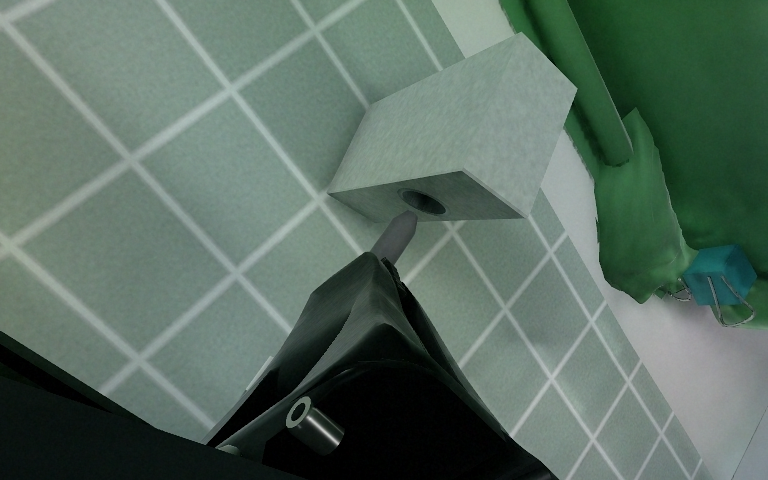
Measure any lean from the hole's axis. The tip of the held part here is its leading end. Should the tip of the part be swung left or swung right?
It should be swung left.
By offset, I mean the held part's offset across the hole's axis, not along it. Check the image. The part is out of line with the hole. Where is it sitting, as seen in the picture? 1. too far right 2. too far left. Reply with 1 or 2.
2
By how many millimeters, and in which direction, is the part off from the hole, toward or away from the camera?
1.7 mm away from the camera
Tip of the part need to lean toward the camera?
Yes
